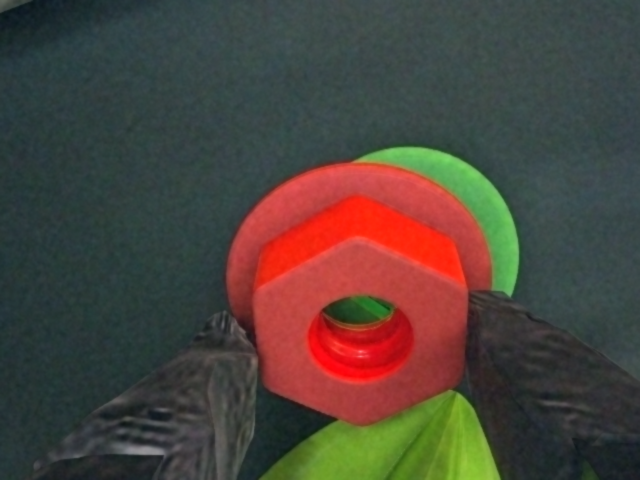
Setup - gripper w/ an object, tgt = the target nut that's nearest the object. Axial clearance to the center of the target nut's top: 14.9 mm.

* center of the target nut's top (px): [407, 260]
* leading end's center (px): [358, 280]
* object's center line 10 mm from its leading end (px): [359, 325]
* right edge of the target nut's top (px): [521, 260]
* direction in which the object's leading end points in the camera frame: [0.03, -0.48, 0.88]
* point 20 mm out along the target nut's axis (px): [421, 285]
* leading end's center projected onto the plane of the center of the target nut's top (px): [356, 262]
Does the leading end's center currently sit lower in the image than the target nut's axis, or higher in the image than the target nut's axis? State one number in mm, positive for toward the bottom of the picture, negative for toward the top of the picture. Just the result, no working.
0
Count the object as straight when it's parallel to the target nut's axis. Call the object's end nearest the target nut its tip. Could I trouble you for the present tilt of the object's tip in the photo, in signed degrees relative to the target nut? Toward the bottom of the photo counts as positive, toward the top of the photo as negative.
-21°
